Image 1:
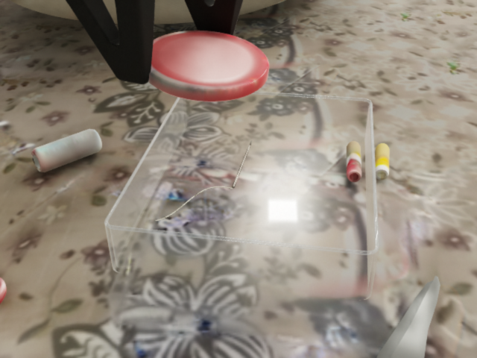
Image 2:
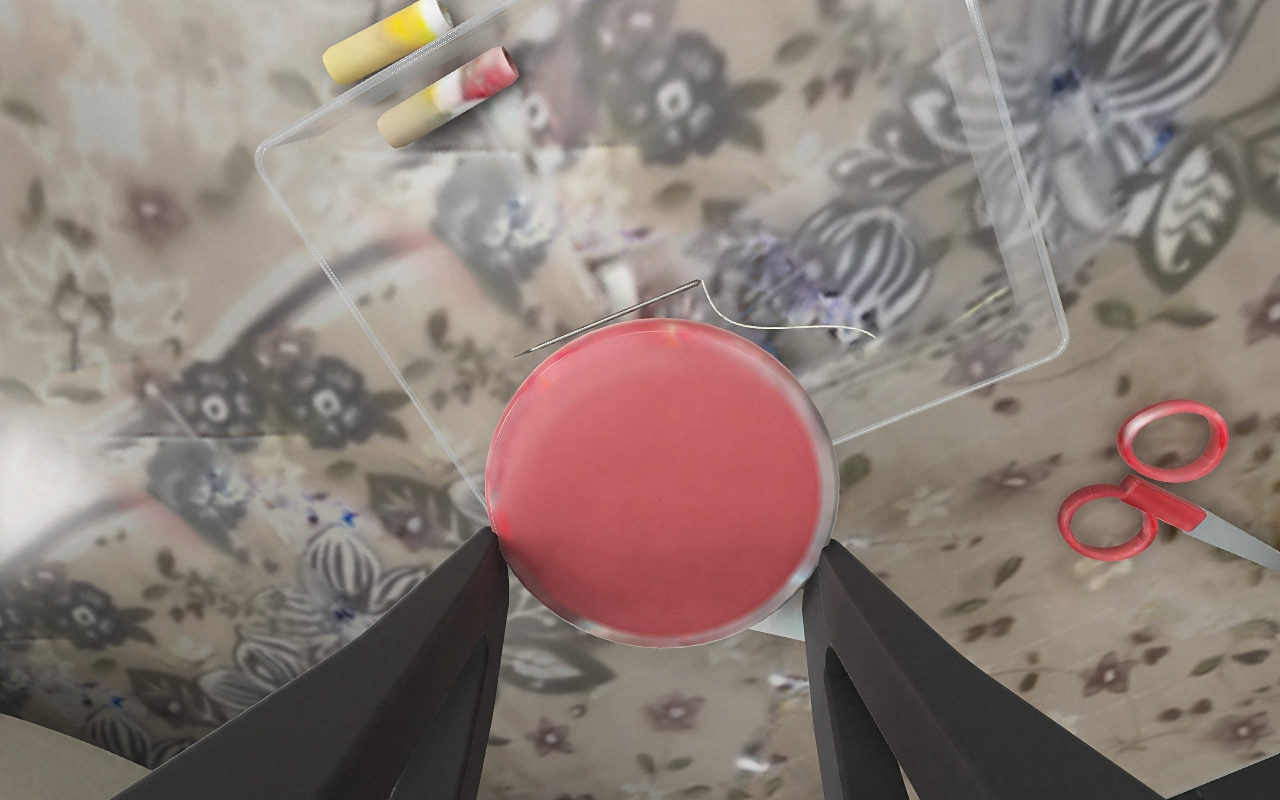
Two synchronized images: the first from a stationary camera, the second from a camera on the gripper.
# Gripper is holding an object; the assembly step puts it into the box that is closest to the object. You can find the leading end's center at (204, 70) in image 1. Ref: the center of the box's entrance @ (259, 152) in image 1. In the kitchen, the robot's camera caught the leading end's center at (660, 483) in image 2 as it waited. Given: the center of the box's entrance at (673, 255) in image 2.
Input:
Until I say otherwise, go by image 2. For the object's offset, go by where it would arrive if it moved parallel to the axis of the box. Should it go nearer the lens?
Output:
Yes
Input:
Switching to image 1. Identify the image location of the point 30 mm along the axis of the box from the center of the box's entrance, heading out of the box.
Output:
(259, 77)
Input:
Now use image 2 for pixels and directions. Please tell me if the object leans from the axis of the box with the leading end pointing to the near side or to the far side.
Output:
Far side
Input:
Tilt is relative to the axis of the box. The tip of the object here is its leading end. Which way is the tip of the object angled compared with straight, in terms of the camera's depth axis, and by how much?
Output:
Away from the camera, 7°
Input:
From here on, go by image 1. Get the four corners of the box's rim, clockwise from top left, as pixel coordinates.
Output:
(184, 88), (370, 99), (376, 252), (104, 225)
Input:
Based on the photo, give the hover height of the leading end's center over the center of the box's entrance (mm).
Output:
26.2 mm
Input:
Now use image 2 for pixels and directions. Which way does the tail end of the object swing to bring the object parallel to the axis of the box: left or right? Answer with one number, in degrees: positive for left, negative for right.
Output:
0
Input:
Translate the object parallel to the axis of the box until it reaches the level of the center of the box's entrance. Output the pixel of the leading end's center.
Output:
(663, 403)
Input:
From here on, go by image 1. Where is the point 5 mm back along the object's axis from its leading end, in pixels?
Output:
(205, 57)
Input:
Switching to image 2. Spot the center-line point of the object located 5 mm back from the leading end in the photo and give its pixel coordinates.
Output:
(660, 499)
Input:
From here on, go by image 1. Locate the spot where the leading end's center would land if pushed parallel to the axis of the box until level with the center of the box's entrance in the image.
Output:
(207, 131)
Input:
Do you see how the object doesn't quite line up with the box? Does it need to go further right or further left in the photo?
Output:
It needs to go further right.
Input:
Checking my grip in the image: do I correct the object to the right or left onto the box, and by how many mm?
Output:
Right, 19.7 mm
